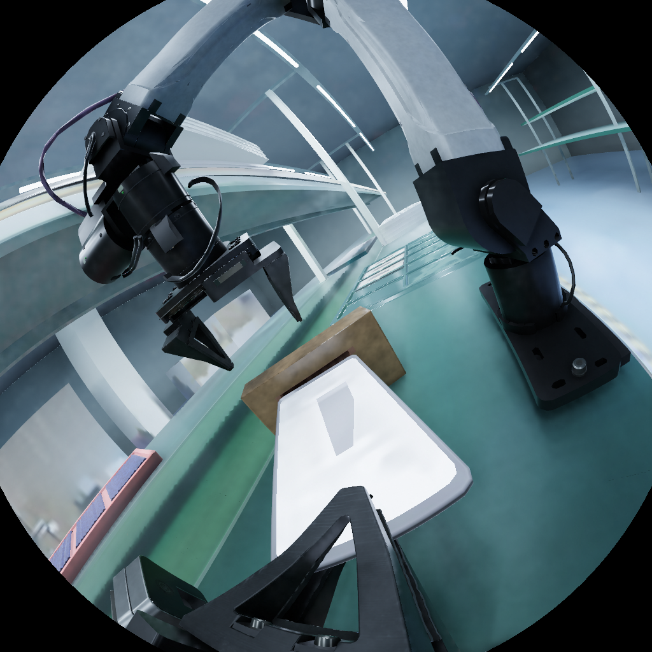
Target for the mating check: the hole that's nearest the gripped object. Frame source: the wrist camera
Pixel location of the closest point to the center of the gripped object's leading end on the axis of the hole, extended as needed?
[318, 386]
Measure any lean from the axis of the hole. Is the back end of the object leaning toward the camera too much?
Yes
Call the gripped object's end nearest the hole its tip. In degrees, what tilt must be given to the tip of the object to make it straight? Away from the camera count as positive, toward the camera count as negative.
-3°
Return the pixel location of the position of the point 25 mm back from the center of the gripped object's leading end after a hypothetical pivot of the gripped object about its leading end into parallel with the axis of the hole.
[321, 390]
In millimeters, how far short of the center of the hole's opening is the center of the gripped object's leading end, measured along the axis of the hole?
Unclear from this far: probably 14 to 41 mm. A closer look would settle it.
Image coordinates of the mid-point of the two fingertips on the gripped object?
[359, 498]
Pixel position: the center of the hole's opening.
[315, 375]
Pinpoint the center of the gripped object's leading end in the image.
[317, 378]
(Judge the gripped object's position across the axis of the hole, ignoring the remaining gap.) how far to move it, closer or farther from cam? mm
farther, 8.3 mm
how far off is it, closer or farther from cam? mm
closer, 8.3 mm
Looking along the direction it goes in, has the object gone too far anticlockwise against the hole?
No
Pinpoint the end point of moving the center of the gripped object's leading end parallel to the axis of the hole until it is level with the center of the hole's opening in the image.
[313, 368]
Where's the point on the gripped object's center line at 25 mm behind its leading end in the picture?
[320, 388]
